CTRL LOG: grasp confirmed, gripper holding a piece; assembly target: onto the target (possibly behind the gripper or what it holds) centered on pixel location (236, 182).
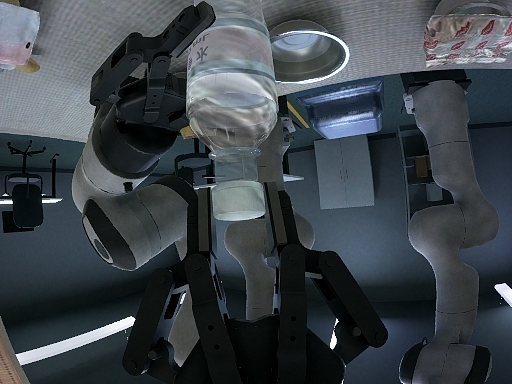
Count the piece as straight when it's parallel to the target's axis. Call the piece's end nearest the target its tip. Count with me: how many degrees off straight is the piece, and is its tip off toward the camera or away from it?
14 degrees, away from the camera.
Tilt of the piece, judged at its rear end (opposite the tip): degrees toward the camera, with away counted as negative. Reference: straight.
14°
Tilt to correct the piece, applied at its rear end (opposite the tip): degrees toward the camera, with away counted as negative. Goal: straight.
-14°
